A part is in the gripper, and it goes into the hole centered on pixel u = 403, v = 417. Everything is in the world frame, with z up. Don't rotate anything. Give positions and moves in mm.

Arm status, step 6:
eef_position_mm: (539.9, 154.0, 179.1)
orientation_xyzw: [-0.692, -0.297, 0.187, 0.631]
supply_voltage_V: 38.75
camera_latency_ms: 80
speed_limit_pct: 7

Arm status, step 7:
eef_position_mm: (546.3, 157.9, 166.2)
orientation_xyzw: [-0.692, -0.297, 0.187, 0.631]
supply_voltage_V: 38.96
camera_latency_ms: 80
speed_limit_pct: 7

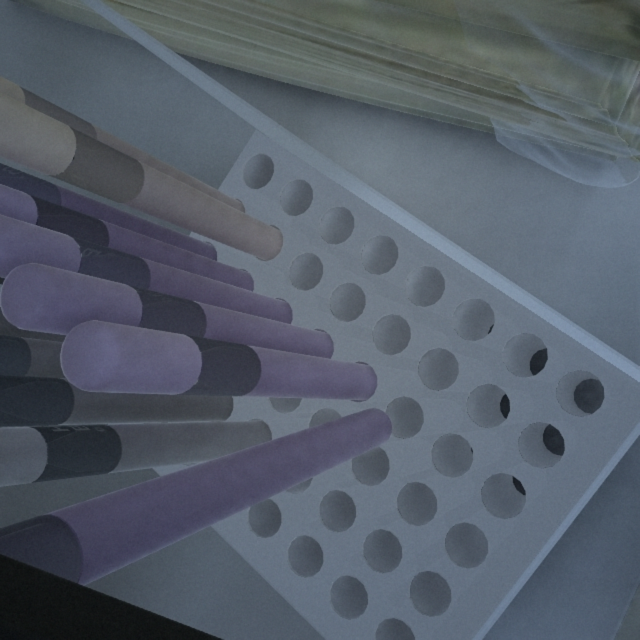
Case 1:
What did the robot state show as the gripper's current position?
(546.3, 157.9, 166.2)
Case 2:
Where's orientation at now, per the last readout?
[-0.692, -0.297, 0.187, 0.631]
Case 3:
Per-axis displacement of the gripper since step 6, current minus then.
(6.4, 3.9, -12.9)
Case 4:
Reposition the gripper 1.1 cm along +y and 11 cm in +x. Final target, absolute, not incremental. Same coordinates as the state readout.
(656.3, 168.9, 166.2)
